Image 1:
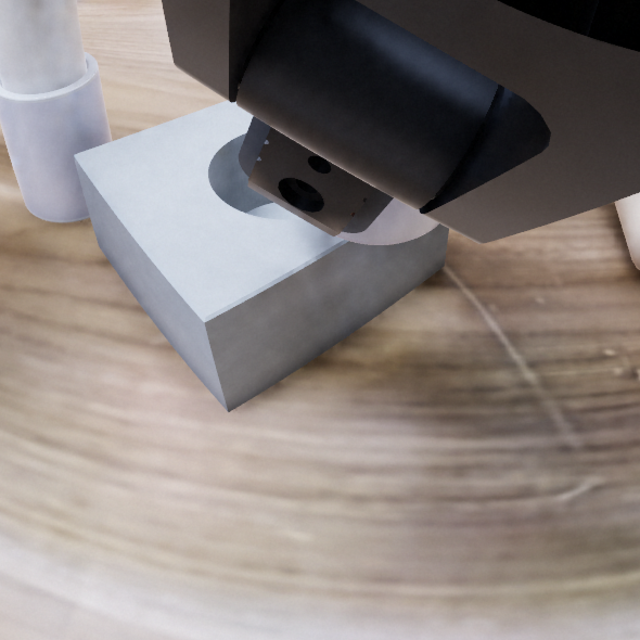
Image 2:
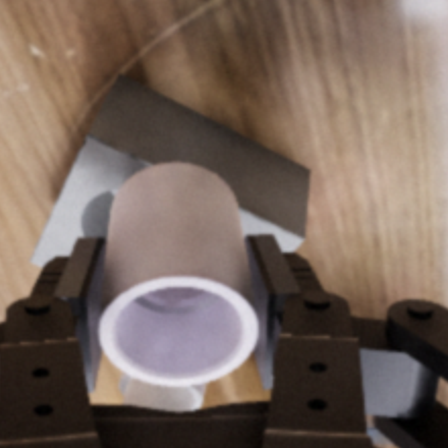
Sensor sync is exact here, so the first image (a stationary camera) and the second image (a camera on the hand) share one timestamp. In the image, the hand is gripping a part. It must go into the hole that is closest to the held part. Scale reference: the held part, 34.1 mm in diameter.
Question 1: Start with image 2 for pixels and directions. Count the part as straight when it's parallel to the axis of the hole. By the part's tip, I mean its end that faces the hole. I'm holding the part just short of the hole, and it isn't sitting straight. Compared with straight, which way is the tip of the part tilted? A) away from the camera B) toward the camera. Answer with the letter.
A
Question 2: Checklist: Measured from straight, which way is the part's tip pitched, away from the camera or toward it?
The tip is pitched 12.5° away from the camera.
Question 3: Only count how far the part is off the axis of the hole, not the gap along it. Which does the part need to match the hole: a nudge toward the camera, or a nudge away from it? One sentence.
It needs a nudge away from the camera.
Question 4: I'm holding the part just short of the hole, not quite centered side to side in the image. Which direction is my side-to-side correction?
Leftward.
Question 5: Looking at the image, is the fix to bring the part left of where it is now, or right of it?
The fix is to bring it left.
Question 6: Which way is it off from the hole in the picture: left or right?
Right
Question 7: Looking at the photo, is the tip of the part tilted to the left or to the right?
To the left.
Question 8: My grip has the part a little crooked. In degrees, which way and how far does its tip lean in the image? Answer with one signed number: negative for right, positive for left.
10.4°
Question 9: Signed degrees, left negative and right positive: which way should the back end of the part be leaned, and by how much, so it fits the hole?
-10.4°
